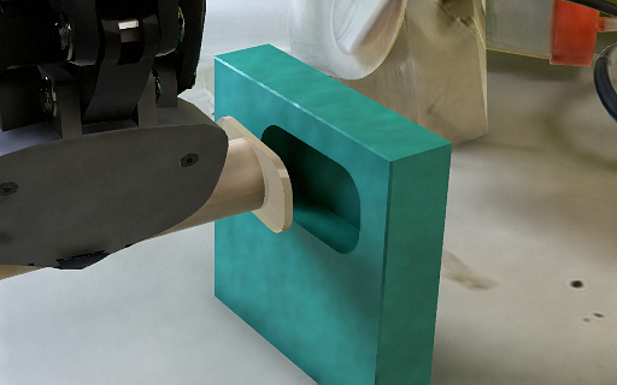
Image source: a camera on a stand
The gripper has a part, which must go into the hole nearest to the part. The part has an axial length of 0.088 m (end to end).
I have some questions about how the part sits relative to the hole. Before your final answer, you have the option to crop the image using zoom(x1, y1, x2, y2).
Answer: zoom(190, 50, 450, 310)
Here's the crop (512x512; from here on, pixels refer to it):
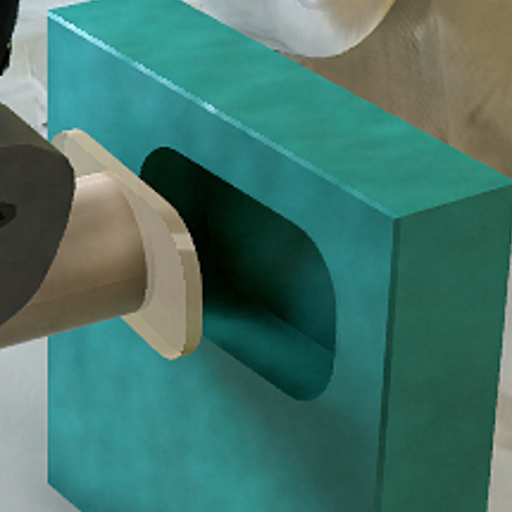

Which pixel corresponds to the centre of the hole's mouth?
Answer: [231, 271]

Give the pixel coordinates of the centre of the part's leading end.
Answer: [129, 239]

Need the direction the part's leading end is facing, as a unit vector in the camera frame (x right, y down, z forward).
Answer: [0.88, -0.24, 0.42]

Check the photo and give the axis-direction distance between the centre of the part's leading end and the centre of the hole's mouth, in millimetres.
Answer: 5.5 mm

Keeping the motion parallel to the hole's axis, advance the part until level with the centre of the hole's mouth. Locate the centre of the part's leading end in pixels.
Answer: [165, 229]

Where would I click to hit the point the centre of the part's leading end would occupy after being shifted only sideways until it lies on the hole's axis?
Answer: [195, 282]

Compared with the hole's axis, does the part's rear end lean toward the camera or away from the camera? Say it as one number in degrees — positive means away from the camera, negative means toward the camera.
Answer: +7

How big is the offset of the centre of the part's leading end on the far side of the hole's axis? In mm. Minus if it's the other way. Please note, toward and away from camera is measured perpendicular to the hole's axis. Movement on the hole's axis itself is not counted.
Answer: +12.5

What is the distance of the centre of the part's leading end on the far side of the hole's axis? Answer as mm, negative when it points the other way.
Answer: +12.5

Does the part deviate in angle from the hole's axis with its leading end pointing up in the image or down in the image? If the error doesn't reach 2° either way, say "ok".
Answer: ok
